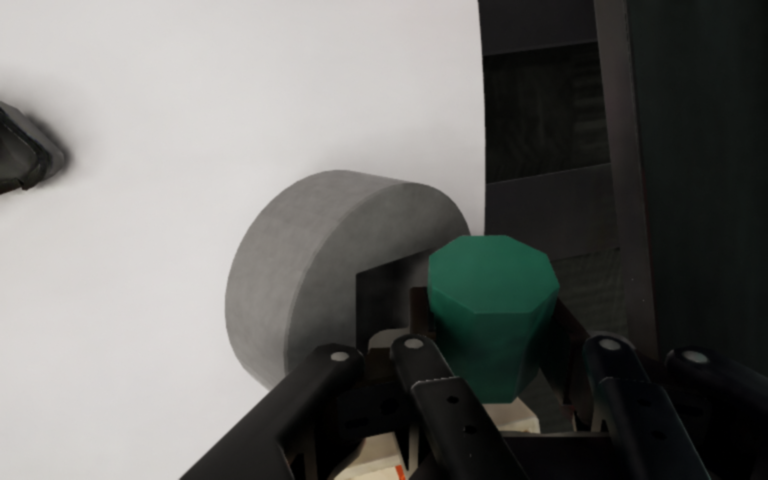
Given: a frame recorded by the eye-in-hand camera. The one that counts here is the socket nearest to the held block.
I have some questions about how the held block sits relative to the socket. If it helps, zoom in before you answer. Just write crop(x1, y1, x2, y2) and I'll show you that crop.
crop(270, 30, 650, 410)
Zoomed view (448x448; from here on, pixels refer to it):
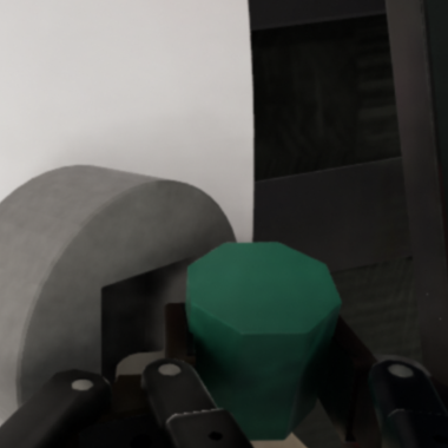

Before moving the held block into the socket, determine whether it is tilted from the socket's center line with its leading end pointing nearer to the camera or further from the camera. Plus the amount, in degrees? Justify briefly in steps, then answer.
If it were straight, the held block would be seen about 55° from end-on
It's seen about 62° from end-on
Its back end leans 62 - 55 = 7° further from the camera, so its leading end points nearer to the camera
Answer: 7° nearer

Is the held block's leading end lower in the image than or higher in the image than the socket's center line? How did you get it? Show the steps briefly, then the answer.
Leading end at (201, 308), socket at (150, 335)
Gap along the axis ≈ 9.7 mm
Pushed straight in, it lands at (177, 298)
Its miss has a component of 43.6 px toward the top of the picture
Scale that way ≈ 3.32 px/mm
Offset = 43.6 / 3.32 = 13.1 mm
Answer: higher

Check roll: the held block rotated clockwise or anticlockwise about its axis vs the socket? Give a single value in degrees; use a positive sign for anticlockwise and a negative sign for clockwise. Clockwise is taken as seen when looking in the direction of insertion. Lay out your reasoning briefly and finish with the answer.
Across its leading end, its midline runs from (180, 323) to (221, 294)
Matched to the socket, that would run from (181, 317) to (220, 299)
So it's rolled about 13° anticlockwise
Answer: 13

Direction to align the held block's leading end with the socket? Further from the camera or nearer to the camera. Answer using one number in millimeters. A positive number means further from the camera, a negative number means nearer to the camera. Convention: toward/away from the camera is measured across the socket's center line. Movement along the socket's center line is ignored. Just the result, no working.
-5.2

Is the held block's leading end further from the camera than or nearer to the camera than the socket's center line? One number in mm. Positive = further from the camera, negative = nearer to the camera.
5.2

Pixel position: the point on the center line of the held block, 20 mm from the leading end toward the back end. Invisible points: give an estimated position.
(257, 341)

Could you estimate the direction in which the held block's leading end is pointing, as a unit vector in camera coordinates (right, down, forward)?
[-0.69, -0.40, 0.60]

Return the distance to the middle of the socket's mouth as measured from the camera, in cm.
16.9 cm

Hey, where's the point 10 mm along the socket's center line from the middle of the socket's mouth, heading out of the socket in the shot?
(175, 346)
